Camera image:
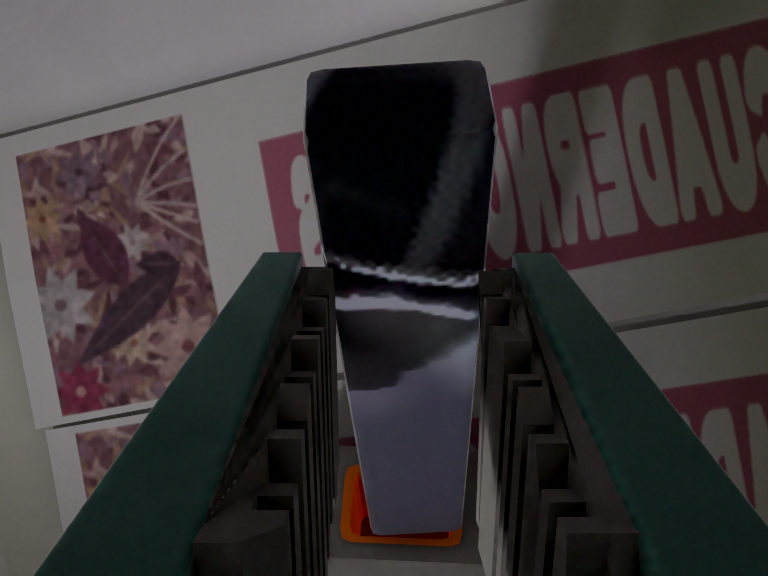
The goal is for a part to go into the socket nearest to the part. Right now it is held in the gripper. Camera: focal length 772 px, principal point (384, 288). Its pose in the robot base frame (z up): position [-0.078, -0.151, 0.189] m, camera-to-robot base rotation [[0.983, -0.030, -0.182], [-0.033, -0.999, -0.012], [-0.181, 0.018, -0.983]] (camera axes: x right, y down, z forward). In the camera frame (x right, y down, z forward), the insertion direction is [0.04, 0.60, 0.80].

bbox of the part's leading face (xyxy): [369, 478, 463, 537]
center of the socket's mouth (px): (402, 504)
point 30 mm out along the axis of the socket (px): (398, 428)

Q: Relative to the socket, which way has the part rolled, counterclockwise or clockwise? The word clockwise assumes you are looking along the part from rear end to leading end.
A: counterclockwise

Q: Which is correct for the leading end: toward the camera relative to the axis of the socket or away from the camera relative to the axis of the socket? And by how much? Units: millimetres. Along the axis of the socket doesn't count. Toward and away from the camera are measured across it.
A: toward, 1.9 mm

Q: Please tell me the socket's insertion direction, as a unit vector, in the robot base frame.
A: [-0.13, -0.61, -0.78]

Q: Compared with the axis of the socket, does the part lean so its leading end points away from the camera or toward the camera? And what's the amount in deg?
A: 0°

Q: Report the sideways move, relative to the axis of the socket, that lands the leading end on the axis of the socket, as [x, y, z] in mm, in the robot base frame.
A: [-2.5, 1.5, -0.8]

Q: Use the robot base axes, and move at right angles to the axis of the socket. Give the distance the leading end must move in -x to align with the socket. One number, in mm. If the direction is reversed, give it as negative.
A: 2.5

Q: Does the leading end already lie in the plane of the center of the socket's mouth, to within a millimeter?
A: no
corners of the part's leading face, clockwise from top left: (369, 483), (457, 478), (463, 532), (370, 537)
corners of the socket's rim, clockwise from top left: (354, 470), (452, 474), (452, 539), (349, 535)
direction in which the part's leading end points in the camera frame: [0.05, 0.60, 0.80]

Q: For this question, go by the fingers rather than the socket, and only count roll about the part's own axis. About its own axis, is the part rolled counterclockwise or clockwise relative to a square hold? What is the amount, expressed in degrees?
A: counterclockwise, 3°
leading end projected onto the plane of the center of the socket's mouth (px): (415, 513)
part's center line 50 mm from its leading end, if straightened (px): (413, 358)
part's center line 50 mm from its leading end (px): (408, 358)
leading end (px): (415, 507)
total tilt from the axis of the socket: 1°
